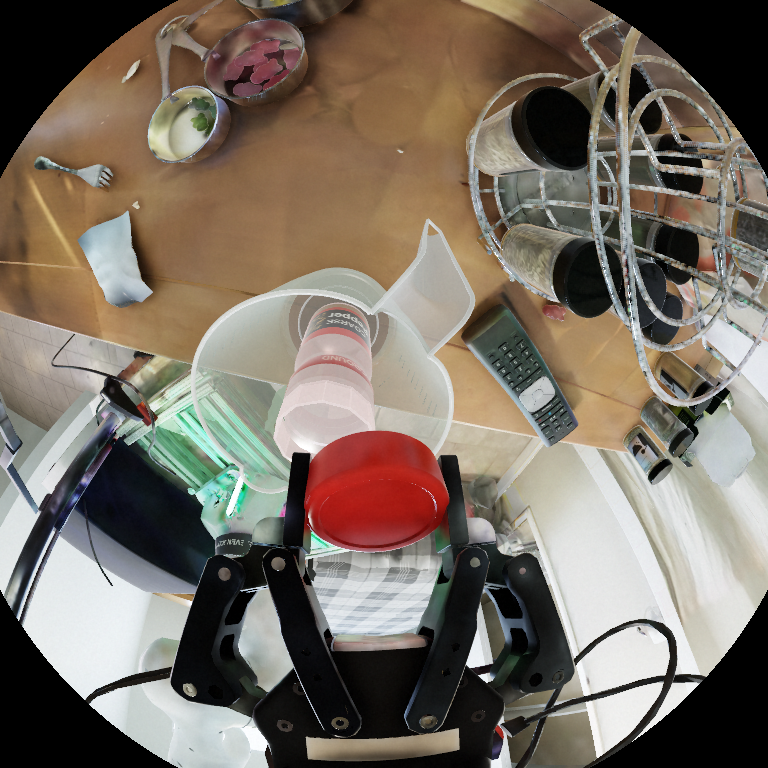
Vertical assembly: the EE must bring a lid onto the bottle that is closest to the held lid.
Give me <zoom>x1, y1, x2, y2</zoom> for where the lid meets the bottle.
<zoom>210, 330, 520, 640</zoom>
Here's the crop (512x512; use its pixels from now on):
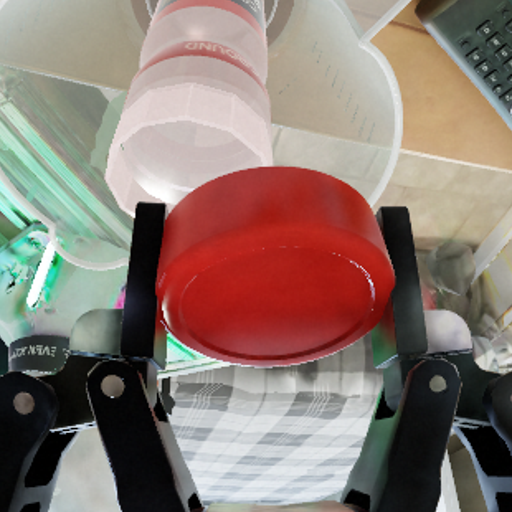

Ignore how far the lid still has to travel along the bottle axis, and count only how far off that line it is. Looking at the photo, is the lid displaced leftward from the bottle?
No

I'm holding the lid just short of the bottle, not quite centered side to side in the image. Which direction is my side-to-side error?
Rightward.

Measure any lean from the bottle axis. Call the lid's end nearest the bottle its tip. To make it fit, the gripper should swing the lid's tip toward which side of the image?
Right

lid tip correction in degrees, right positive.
2

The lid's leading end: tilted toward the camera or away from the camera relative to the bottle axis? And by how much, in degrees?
5 deg away

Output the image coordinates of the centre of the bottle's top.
[188, 184]

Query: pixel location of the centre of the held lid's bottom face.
[269, 249]

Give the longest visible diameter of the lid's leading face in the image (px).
218

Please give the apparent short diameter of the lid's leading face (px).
148

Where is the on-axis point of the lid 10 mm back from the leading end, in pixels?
[272, 280]

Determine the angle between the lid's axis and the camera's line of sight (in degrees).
47

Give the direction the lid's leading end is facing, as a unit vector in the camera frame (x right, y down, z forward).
[-0.10, -0.48, 0.87]

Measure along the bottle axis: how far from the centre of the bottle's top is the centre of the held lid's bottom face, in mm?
22.6 mm

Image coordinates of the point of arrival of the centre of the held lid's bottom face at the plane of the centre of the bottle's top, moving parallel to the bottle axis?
[267, 186]
